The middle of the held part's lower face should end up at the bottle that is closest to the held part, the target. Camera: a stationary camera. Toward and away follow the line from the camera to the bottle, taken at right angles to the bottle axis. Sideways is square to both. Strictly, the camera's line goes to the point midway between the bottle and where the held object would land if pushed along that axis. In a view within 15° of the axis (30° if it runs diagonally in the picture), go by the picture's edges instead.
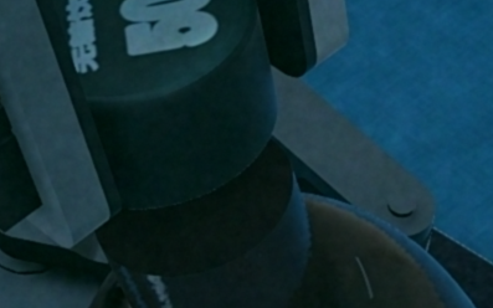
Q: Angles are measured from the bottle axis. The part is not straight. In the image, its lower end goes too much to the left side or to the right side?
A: left
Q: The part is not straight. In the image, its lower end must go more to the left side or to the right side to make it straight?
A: right
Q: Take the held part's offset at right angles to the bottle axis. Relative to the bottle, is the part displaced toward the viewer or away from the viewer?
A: Away from the viewer
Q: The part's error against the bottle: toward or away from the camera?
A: Away
